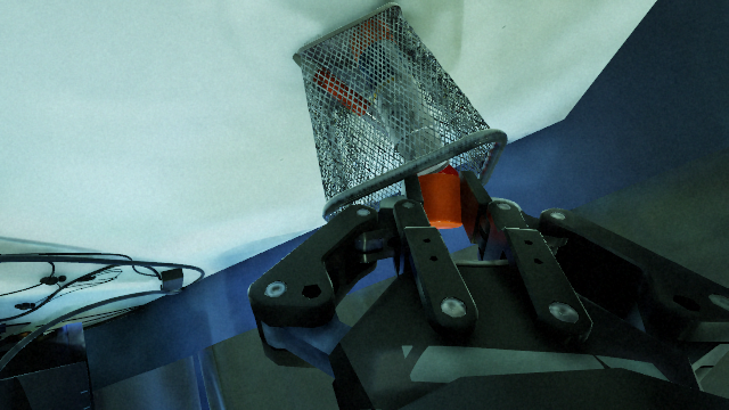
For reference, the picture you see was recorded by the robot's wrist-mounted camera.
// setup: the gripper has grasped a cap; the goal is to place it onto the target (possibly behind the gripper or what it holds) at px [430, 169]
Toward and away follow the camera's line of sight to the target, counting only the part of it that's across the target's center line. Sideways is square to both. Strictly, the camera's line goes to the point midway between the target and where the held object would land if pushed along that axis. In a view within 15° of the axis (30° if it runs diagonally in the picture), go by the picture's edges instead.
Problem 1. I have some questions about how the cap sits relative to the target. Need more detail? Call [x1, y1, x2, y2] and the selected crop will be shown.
[380, 140, 500, 260]
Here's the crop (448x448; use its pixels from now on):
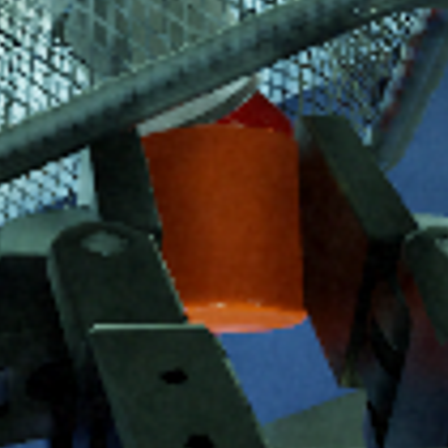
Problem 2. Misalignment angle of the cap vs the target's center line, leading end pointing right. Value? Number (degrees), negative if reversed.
+22
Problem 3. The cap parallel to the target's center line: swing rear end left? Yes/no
no
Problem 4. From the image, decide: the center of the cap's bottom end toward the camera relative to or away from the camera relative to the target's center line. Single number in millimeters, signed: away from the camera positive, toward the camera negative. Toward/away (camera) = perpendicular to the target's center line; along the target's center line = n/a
+2
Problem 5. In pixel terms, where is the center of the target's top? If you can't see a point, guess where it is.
(188, 111)
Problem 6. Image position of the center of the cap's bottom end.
(205, 152)
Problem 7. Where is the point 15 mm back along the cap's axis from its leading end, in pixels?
(207, 252)
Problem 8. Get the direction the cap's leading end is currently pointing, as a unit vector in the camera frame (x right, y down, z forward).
[0.02, -0.98, 0.21]
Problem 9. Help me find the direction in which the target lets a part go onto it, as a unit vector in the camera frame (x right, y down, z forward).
[-0.35, -0.90, 0.28]
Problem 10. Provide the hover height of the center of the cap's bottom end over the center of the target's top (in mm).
6 mm
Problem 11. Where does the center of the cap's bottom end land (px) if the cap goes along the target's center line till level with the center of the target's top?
(188, 116)
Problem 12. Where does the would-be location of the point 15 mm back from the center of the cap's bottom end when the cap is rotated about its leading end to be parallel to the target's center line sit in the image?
(247, 243)
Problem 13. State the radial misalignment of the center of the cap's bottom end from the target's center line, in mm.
2 mm
